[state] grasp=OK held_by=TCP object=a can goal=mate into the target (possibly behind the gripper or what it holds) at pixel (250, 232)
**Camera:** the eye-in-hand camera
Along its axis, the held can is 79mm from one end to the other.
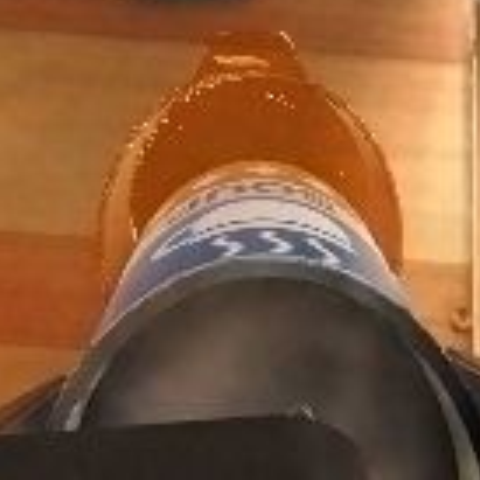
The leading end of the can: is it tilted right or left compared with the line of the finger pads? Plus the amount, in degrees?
Right, 1°
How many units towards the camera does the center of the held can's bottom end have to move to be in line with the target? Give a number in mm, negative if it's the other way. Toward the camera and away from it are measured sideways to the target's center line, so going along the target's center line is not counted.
11
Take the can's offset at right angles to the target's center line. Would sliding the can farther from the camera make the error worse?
Yes
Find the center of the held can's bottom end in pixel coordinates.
(255, 311)
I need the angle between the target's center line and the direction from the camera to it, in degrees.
15°
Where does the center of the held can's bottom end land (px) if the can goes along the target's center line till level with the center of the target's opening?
(253, 276)
